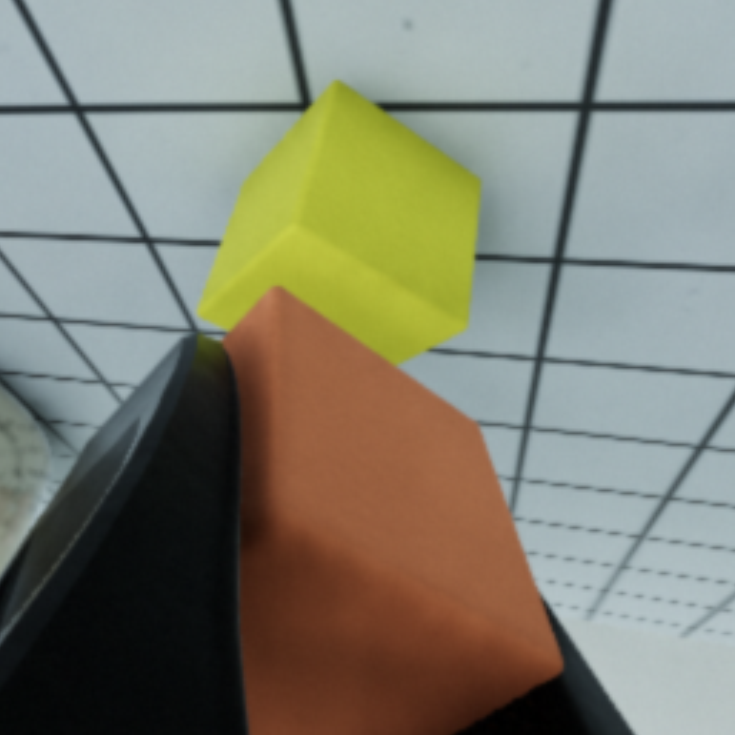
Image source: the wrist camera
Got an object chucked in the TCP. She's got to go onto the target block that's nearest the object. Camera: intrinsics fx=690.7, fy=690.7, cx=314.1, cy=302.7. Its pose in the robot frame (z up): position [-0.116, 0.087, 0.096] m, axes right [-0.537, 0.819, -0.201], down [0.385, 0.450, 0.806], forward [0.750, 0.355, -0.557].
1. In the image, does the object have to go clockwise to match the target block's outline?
No.

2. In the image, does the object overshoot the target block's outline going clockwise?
Yes.

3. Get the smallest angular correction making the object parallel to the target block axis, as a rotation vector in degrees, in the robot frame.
[-2, 27, 0]

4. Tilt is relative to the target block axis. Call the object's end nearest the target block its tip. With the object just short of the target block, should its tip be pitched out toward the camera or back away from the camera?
Out toward the camera

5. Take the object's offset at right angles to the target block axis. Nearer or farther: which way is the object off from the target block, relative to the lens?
Nearer

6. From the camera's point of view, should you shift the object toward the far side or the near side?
The far side

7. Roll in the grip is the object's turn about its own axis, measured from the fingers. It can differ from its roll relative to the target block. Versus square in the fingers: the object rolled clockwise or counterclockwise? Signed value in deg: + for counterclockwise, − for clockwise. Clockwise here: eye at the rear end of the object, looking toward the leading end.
0

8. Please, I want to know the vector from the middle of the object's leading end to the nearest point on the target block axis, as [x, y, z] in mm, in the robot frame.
[11.7, 5.8, 0.0]

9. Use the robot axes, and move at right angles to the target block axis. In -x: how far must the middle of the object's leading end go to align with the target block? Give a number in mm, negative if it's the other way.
-11.7

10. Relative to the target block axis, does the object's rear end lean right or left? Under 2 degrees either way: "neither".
Right

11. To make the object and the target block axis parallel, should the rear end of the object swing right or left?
Left

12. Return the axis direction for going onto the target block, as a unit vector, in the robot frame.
[0.00, 0.00, -1.00]

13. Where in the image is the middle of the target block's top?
(323, 323)

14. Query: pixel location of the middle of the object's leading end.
(297, 436)

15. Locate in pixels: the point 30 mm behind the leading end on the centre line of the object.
(304, 659)

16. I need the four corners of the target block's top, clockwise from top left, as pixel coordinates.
(191, 316), (291, 225), (471, 331), (346, 394)

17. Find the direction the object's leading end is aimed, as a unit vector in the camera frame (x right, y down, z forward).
[-0.04, -0.53, 0.85]

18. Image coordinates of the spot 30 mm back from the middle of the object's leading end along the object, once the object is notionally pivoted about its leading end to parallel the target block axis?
(237, 694)

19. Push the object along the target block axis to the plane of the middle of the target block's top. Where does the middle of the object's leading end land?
(334, 279)

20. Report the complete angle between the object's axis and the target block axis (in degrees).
27 degrees
